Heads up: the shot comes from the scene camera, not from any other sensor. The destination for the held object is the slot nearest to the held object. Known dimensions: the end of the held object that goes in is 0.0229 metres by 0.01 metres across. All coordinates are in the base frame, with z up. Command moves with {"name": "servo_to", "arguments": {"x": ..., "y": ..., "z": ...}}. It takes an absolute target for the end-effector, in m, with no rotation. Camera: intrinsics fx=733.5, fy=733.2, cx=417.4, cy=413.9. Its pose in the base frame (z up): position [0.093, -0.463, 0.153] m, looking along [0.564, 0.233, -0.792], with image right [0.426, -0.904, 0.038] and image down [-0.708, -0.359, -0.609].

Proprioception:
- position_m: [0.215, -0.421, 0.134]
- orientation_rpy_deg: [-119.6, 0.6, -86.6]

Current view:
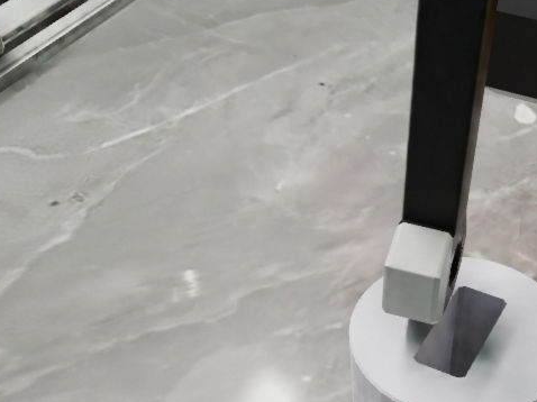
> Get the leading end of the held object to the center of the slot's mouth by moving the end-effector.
{"name": "servo_to", "arguments": {"x": 0.216, "y": -0.429, "z": 0.130}}
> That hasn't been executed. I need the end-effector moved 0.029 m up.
{"name": "servo_to", "arguments": {"x": 0.215, "y": -0.421, "z": 0.163}}
